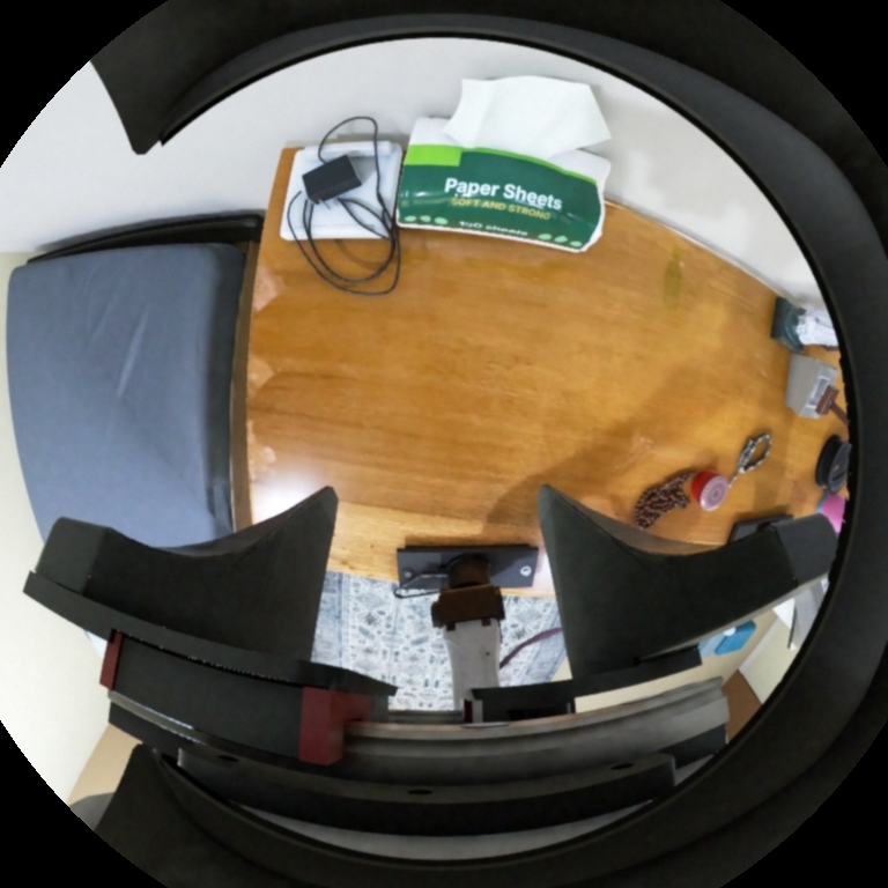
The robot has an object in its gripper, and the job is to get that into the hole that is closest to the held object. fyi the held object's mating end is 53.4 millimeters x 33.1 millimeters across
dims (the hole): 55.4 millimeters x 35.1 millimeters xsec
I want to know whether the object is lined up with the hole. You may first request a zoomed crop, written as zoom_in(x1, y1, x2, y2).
zoom_in(760, 330, 880, 450)
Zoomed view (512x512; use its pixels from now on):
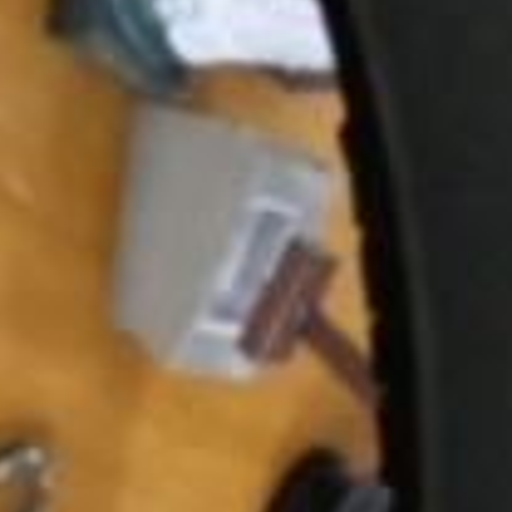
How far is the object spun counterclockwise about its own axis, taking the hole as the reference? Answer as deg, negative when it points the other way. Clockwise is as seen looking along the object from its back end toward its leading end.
1
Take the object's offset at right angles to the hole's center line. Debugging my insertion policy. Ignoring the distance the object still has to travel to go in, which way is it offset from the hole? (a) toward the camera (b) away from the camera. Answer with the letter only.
a
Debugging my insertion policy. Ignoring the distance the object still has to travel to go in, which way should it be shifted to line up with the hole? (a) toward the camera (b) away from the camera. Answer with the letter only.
b
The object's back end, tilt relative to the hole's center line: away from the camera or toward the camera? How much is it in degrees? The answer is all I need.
away, 4°
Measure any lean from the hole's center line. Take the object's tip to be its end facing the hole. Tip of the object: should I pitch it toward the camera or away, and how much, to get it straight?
Away, 4°
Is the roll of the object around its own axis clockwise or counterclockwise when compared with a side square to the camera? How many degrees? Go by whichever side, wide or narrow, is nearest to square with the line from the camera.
counterclockwise, 16°
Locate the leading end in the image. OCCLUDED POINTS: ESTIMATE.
(277, 292)
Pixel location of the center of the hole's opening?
(249, 268)
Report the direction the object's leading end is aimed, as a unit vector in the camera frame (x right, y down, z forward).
[-0.03, -0.66, 0.75]
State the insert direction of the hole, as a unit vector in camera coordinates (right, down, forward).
[0.03, -0.62, 0.79]
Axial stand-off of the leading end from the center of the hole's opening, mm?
Can't tell exactly at this size: about 0 to 42 mm. A closer look would help.
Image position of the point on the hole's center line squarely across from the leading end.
(287, 302)
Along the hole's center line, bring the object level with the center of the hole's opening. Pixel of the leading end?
(238, 257)
